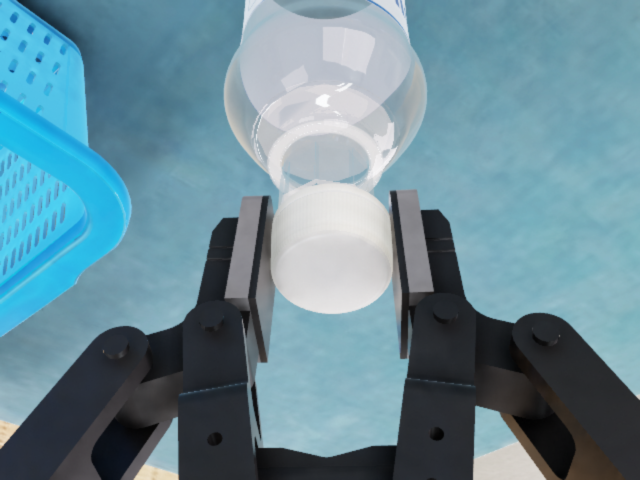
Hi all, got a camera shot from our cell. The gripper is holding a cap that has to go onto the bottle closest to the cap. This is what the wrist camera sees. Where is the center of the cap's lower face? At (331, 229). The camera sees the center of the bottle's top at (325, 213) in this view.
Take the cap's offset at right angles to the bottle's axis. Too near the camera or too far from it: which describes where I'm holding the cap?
Too far from it.
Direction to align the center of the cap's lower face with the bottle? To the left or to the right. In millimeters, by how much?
Left, 1.5 mm
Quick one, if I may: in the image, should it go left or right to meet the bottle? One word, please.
left
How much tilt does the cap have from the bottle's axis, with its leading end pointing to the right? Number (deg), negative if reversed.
+1
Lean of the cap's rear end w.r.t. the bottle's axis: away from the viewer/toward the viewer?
Toward
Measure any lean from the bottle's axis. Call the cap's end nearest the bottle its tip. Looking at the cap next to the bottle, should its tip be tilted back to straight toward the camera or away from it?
Its tip should be tilted back toward the camera.
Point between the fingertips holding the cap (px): (331, 236)
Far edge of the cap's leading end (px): (332, 271)
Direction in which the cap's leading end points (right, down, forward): [0.02, -0.68, 0.74]
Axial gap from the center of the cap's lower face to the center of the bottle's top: 3.2 mm
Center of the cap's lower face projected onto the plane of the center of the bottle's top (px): (331, 220)
